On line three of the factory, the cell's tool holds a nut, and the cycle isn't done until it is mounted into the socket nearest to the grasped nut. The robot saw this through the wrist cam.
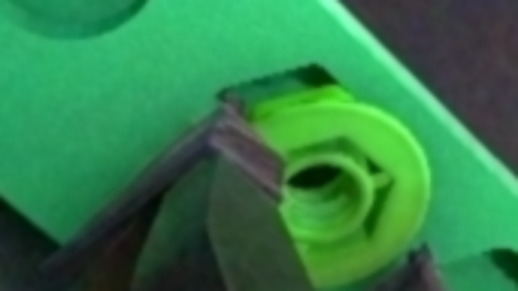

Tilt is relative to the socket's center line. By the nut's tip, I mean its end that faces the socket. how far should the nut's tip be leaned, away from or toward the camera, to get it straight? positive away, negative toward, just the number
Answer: +7°
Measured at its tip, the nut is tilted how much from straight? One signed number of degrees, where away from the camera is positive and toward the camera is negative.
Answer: -7°
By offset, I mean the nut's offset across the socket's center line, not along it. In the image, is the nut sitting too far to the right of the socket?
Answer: Yes
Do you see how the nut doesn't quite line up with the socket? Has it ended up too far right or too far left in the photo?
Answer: It's ended up too far right.
